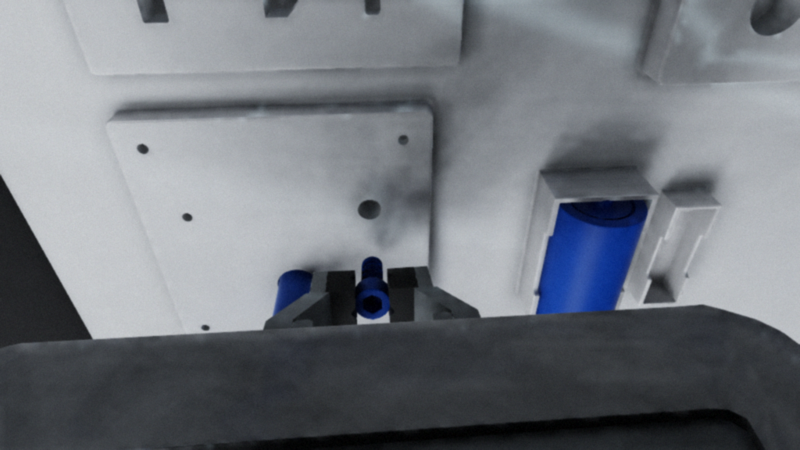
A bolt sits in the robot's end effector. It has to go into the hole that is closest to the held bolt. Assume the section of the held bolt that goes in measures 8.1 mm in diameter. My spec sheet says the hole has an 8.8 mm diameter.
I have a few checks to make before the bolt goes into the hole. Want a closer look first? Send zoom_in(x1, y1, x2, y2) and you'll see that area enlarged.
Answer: zoom_in(270, 170, 470, 370)
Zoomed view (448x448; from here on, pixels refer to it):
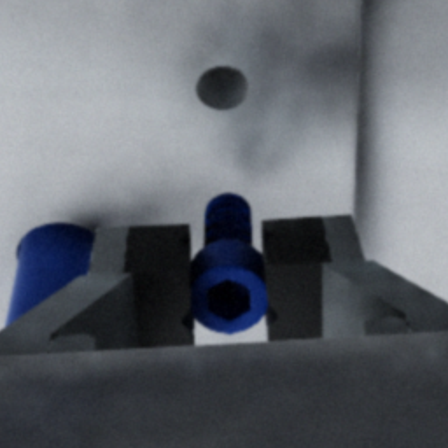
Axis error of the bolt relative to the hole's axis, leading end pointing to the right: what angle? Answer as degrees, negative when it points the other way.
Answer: 0
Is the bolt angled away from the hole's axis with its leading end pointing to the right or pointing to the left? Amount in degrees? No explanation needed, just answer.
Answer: 0°
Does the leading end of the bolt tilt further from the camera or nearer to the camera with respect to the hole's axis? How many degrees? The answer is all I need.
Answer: 12° further
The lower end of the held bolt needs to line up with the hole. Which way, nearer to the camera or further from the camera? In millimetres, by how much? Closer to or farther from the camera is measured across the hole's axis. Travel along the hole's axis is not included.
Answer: 19.8 mm nearer
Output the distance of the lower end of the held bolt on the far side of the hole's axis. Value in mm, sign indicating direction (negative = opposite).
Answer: 19.8
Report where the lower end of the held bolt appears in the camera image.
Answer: (227, 211)
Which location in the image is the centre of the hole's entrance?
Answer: (222, 88)
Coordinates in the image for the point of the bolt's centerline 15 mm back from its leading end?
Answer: (228, 255)
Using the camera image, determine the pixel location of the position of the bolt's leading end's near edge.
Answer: (227, 191)
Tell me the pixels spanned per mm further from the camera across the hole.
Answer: 4.8
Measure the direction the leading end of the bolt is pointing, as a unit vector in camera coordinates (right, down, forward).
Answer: [-0.06, -0.41, 0.91]
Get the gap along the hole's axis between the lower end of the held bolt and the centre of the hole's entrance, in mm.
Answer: 9.4
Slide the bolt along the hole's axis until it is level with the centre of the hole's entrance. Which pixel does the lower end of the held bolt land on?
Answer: (227, 178)
